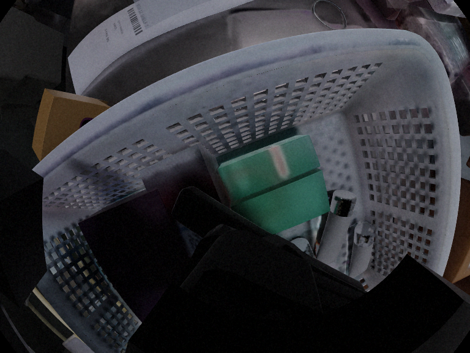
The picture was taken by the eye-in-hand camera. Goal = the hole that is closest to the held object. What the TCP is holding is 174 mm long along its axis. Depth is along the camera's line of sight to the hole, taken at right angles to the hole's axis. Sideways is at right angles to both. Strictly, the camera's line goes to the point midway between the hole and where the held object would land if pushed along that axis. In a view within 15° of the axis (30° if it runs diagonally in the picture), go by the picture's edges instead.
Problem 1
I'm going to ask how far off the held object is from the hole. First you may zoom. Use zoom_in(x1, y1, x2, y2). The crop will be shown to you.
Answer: zoom_in(10, 80, 260, 330)
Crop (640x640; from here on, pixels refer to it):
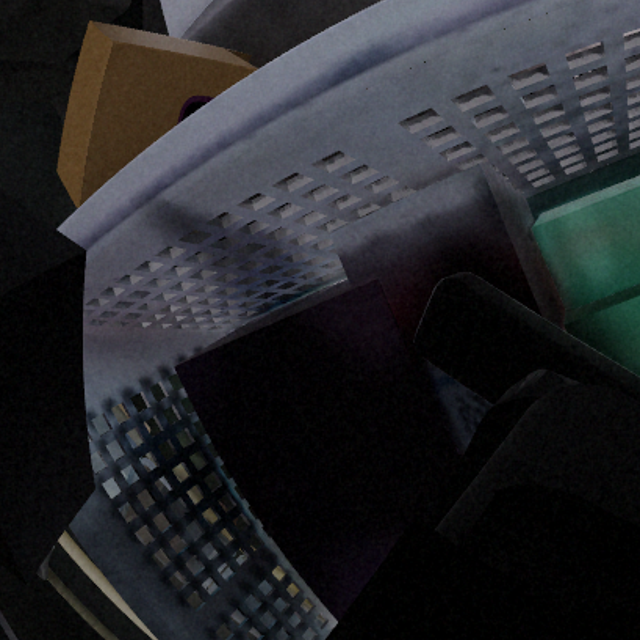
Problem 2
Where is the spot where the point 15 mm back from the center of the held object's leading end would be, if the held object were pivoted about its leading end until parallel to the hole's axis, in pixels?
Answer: (481, 339)
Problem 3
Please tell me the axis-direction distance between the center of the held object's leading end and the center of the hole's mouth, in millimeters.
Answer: 119 mm
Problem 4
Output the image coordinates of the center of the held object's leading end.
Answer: (433, 307)
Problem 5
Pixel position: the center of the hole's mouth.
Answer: (197, 134)
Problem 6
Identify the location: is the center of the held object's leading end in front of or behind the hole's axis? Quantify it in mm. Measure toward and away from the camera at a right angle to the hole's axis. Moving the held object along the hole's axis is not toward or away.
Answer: In front, 3 mm
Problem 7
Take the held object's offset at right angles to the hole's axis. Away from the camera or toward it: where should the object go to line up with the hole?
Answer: Away from it
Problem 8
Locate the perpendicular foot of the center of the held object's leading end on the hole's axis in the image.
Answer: (432, 314)
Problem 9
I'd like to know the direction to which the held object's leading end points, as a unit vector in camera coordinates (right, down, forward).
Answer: [-0.86, -0.49, 0.16]
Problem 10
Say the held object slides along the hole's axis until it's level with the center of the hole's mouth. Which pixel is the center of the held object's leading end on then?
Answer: (194, 126)
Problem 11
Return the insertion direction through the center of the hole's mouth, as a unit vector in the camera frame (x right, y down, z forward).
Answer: [-0.86, -0.49, 0.15]
